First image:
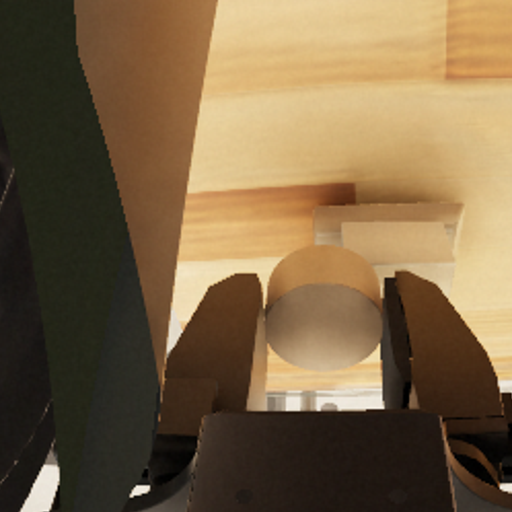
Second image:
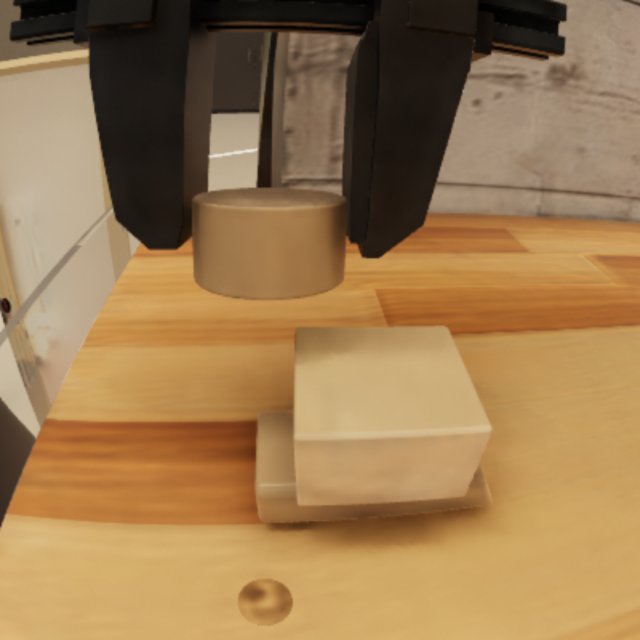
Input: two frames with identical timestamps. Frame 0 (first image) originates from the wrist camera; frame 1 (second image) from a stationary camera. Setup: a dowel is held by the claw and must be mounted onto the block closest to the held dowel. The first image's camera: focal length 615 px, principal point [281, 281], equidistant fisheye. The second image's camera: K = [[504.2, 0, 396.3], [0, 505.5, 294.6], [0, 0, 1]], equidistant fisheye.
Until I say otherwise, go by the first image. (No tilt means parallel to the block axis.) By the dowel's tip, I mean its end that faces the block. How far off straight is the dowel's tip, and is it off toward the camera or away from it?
10°, away from the camera

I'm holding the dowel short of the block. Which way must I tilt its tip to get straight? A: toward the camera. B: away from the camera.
A

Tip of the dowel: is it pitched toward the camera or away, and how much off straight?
Away, 10°

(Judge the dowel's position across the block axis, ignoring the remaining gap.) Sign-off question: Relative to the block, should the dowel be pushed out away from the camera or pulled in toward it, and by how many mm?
Out away from the camera, 16.9 mm

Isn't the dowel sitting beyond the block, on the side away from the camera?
No

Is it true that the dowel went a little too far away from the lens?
No

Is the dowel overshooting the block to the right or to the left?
left

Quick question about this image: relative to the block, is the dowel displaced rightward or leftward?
It's displaced leftward.

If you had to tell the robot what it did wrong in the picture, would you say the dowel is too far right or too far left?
I'd say it's too far left.
